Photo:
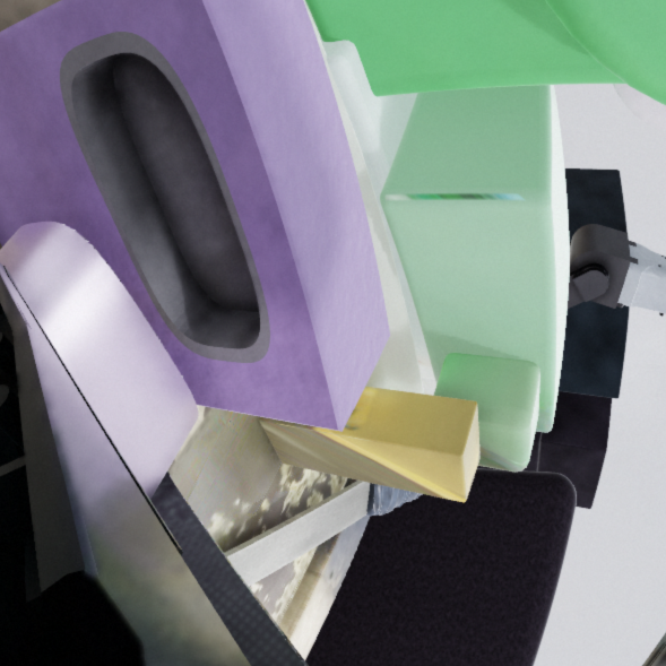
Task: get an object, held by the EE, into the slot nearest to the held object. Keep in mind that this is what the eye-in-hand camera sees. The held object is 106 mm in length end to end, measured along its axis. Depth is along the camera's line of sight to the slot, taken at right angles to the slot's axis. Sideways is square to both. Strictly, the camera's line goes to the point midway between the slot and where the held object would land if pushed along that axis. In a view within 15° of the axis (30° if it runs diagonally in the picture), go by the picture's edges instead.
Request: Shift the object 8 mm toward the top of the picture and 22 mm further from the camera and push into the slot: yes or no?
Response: No. That move goes the wrong way. Tilt the object's rear end 8.0° toward the top of the picture and 4.0° nearer to the camera, pivoting on its leading end. Move the object 8 mm toward the top of the picture and 22 mm nearer to the camera. Then slide it straight in.

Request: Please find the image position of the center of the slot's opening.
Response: (169, 215)

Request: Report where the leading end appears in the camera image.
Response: (119, 326)

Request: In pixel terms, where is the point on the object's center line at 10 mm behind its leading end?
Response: (91, 366)

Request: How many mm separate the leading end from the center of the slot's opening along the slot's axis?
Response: 9 mm

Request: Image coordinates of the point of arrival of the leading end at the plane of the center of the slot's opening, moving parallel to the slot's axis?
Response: (145, 299)

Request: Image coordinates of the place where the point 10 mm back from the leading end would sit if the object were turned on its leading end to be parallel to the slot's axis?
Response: (86, 360)

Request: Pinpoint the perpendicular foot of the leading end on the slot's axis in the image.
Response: (139, 242)
